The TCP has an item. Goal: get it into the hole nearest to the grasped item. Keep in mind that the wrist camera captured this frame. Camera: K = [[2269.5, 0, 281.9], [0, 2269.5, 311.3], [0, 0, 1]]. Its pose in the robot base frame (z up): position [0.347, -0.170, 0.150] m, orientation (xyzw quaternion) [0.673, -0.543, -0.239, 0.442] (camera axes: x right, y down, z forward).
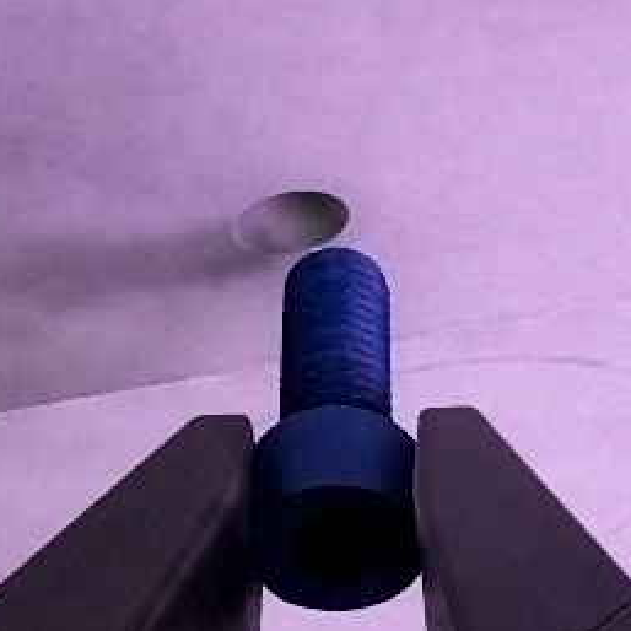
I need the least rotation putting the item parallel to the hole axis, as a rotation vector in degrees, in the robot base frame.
[15, -16, 0]
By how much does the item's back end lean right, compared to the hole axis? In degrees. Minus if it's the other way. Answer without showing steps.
-7
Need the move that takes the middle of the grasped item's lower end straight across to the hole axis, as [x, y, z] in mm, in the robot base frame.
[-1.0, 2.3, 0.0]
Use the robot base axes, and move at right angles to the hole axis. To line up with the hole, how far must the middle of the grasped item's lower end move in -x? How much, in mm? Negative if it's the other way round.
1.0
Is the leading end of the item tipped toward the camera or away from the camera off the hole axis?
away
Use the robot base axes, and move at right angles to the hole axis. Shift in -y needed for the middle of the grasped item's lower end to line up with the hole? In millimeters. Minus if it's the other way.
-2.3
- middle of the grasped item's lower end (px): [336, 288]
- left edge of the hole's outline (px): [234, 235]
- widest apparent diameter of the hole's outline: 115 px
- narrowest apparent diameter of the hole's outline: 60 px
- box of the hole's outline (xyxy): [234, 193, 347, 255]
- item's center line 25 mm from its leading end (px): [339, 520]
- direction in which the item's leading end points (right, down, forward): [0.01, -0.65, 0.76]
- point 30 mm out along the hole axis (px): [358, 572]
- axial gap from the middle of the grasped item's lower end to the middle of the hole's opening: 6.4 mm
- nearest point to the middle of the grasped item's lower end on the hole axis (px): [304, 293]
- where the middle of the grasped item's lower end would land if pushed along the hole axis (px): [322, 218]
